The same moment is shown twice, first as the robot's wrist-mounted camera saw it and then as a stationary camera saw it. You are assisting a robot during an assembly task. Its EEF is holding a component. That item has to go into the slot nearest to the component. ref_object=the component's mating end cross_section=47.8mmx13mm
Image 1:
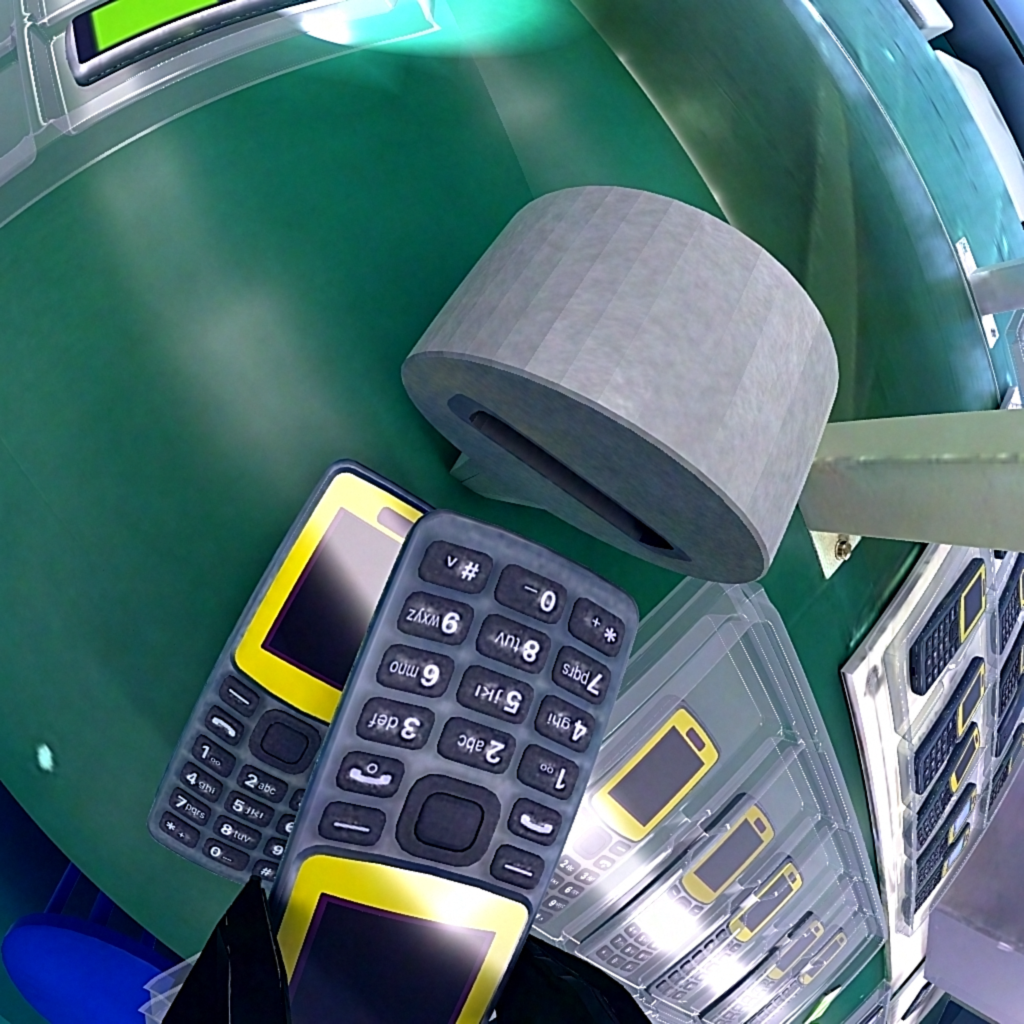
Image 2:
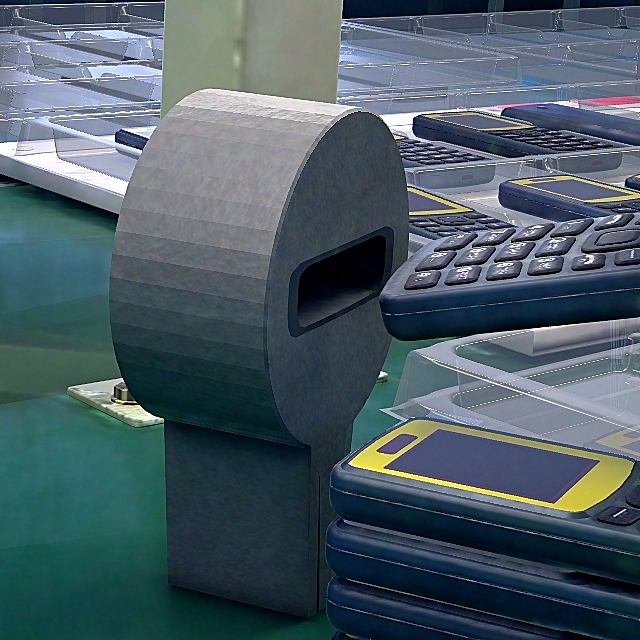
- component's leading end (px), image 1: (538, 548)
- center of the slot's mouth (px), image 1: (574, 485)
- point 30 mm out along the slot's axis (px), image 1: (497, 619)
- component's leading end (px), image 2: (399, 289)
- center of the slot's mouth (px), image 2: (343, 279)
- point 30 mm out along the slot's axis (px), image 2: (462, 299)
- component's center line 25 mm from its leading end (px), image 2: (502, 277)
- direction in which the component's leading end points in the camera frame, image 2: [-0.92, 0.10, 0.37]
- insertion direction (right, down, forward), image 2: [-0.90, -0.16, 0.40]
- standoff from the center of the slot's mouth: 14.3 mm
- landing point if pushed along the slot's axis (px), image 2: (343, 279)
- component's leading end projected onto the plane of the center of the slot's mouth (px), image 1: (574, 485)

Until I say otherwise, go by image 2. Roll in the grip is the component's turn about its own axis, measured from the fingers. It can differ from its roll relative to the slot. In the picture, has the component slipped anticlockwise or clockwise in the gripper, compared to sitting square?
anticlockwise

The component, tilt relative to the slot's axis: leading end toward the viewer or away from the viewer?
toward

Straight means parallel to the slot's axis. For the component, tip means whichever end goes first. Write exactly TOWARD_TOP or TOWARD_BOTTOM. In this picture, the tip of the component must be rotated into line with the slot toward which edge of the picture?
TOWARD_TOP

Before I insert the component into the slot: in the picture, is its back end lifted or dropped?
Lifted

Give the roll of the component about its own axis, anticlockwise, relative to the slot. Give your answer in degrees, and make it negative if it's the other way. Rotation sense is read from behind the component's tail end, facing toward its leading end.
7

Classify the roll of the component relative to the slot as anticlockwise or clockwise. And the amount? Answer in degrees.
7° anticlockwise

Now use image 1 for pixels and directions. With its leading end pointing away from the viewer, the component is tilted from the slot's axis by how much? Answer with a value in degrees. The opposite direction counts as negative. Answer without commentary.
11

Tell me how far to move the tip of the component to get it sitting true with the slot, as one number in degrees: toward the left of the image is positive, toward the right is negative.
-10°

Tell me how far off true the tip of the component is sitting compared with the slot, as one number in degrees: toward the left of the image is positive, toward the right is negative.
10°
